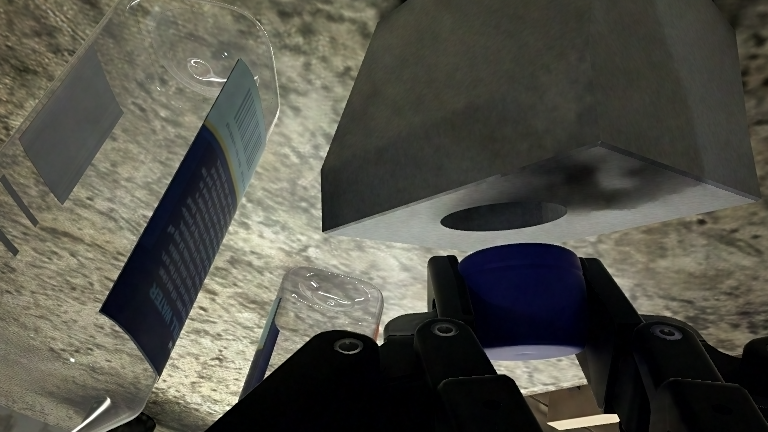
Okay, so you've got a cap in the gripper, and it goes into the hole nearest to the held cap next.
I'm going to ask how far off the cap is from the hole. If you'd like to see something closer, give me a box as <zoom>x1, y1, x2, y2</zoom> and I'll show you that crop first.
<zoom>380, 140, 630, 390</zoom>
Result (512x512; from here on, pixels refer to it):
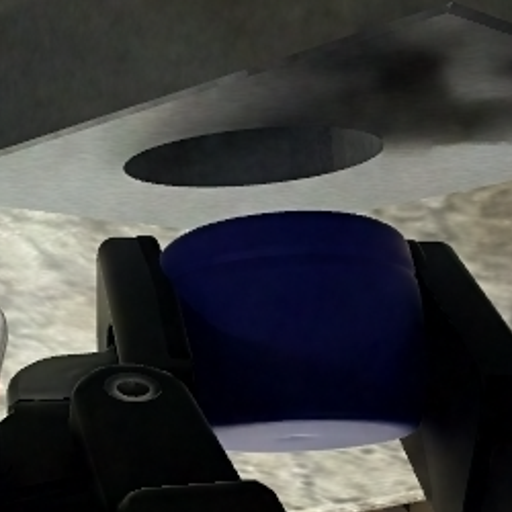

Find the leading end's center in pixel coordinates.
(279, 244)

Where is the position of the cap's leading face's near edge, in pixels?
(276, 207)

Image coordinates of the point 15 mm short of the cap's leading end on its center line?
(291, 366)

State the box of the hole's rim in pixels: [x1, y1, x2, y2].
[123, 126, 384, 187]

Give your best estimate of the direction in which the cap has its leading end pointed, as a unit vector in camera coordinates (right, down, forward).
[-0.02, -0.93, 0.35]

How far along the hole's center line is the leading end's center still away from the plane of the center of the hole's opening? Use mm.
11.1 mm

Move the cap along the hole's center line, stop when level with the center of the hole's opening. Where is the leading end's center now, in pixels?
(270, 156)

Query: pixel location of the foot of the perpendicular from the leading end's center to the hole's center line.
(259, 247)

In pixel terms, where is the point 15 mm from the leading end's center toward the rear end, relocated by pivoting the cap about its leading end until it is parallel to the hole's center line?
(291, 368)

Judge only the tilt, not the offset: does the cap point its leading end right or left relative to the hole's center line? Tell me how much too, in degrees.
0 deg

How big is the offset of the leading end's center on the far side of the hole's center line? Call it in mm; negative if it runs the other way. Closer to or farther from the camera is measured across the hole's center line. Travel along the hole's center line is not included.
-0.7

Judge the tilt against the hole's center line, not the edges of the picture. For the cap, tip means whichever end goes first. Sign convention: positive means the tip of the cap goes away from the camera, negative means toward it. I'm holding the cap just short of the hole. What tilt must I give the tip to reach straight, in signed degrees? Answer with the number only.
-7

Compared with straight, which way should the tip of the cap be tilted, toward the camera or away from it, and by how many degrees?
Toward the camera, 7°

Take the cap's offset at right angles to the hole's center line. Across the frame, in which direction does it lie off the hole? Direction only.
right

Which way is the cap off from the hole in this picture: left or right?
right
